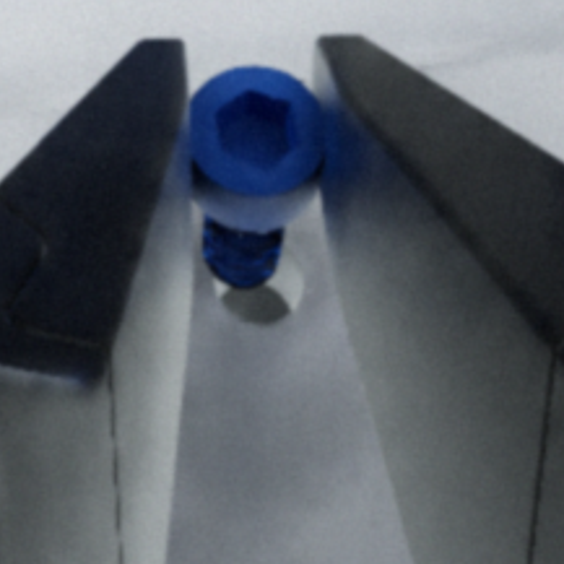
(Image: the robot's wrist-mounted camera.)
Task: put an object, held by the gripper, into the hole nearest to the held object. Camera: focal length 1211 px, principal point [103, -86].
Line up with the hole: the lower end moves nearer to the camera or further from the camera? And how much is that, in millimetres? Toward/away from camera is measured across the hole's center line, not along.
2.0 mm nearer

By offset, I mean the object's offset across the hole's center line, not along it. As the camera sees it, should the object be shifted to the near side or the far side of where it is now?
the near side

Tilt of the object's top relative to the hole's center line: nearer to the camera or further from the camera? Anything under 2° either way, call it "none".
none

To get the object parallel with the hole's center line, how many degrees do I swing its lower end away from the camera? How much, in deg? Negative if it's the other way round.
1
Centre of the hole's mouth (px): [259, 279]
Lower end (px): [241, 251]
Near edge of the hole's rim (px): [253, 323]
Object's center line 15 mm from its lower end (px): [248, 190]
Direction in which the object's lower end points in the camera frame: [0.05, 0.60, 0.80]
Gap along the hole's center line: 1.7 mm
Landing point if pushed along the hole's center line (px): [240, 257]
